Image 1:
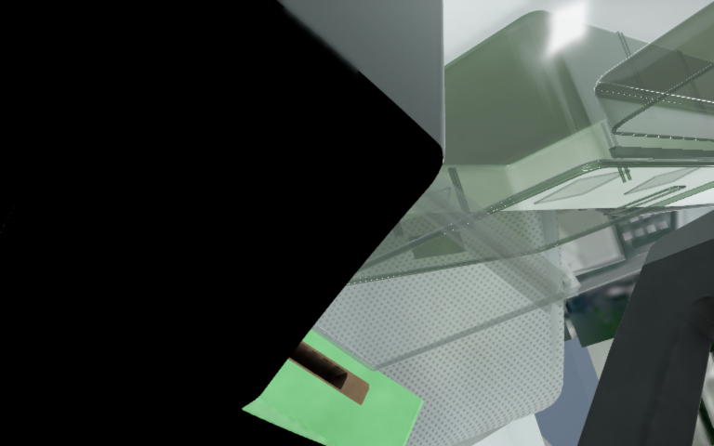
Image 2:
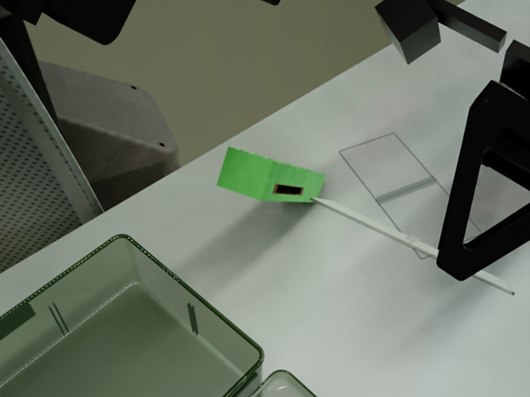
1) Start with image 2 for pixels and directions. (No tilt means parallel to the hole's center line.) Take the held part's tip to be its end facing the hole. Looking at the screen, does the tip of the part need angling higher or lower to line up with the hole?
Lower
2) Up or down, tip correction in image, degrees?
Down 7°
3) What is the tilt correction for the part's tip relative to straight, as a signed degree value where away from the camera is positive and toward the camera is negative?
-3°
